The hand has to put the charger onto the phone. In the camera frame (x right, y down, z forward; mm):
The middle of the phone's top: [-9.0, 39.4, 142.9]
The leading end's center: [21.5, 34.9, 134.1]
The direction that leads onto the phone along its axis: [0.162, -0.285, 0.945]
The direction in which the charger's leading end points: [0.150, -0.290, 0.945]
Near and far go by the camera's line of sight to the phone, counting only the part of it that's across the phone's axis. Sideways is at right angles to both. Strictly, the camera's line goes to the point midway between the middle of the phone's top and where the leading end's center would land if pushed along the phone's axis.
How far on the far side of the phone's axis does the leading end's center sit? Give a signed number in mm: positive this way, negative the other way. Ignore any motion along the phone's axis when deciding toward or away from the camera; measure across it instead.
-12.3
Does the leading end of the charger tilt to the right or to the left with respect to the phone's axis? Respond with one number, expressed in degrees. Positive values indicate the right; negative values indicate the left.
-0.8
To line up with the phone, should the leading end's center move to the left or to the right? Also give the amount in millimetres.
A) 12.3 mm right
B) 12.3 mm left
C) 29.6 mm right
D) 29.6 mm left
D
